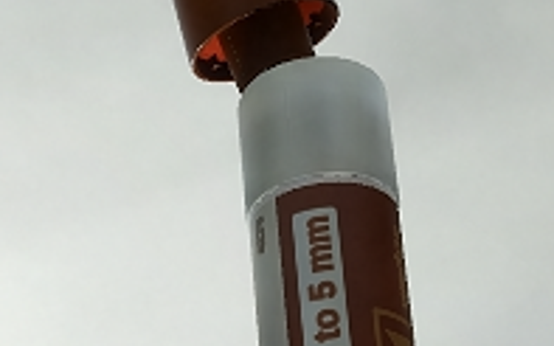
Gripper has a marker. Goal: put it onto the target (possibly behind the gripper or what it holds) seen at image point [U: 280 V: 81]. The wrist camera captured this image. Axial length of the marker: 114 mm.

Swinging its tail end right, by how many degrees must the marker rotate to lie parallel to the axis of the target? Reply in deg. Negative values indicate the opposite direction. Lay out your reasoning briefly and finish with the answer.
Leading end at (311, 101)
20 mm back along its center line: (326, 246)
If it were straight, that would be at (368, 253)
The difference has a component of 37.0 px left
At about 8.76 px/mm, that's 37.0 / 8.76 = 4.2 mm
Its tail end leans asin(4.2 / 20) = 12° that way, so its leading end points right
So: 12
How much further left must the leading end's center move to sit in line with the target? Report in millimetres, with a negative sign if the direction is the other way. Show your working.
Leading end at (311, 101), target at (280, 81)
Gap along the axis ≈ 3.9 mm
Pushed straight on, it lands at (300, 72)
Its miss has a component of 21.9 px right
Scale that way ≈ 8.49 px/mm
Offset = 21.9 / 8.49 = 2.6 mm
So: 2.6
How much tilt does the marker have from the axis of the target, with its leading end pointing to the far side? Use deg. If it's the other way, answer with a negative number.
15
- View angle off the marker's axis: 55 degrees
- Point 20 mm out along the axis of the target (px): (336, 231)
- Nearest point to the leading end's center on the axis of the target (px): (290, 110)
